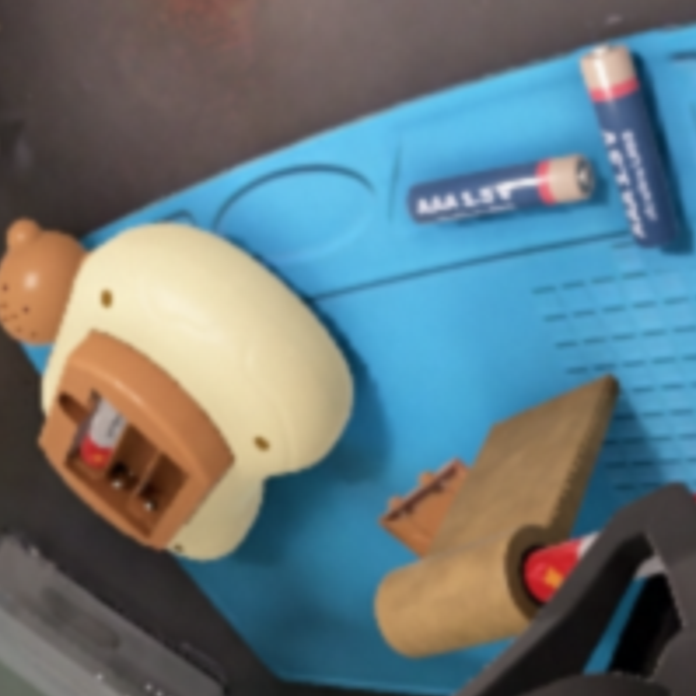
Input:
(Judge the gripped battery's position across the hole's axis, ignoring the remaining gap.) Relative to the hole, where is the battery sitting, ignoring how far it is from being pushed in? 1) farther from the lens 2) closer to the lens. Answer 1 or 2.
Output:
2
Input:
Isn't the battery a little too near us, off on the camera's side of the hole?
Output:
Yes
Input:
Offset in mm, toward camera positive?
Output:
2 mm
